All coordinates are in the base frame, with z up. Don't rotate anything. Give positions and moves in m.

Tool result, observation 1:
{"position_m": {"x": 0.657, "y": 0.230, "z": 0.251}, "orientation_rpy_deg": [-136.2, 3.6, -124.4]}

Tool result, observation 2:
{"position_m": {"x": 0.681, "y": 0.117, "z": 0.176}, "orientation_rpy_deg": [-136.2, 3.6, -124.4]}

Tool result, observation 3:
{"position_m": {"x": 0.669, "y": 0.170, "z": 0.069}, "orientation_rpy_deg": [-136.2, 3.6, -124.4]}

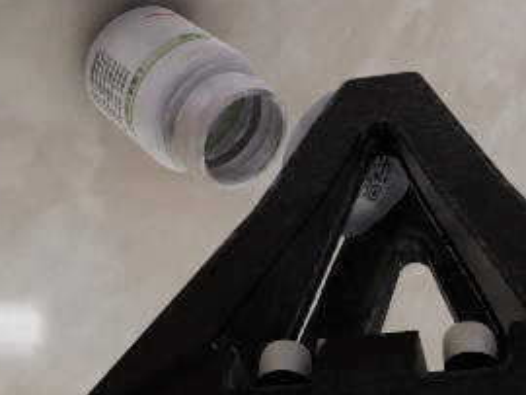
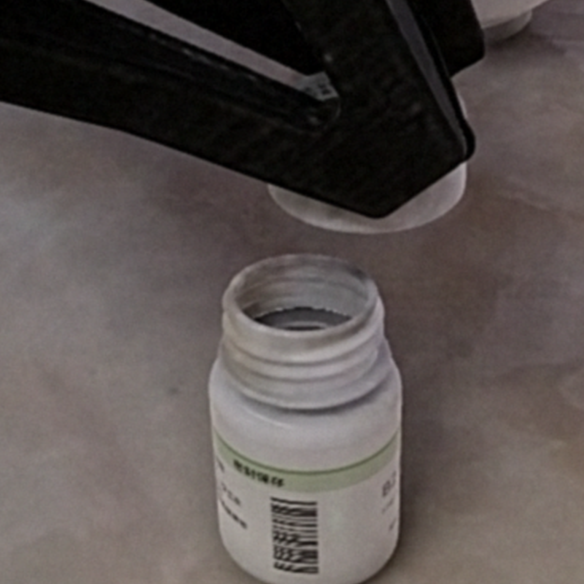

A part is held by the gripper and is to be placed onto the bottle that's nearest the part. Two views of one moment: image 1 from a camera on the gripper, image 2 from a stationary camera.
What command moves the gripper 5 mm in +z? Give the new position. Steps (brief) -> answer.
Now at {"x": 0.669, "y": 0.170, "z": 0.069}
Move by {"x": 0.000, "y": 0.000, "z": 0.005}
x: 0.669 + 0.000 = 0.669
y: 0.170 + 0.000 = 0.170
z: 0.069 + 0.005 = 0.074
Answer: {"x": 0.669, "y": 0.170, "z": 0.074}
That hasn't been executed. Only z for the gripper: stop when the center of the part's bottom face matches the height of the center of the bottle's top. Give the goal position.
{"x": 0.669, "y": 0.170, "z": 0.050}
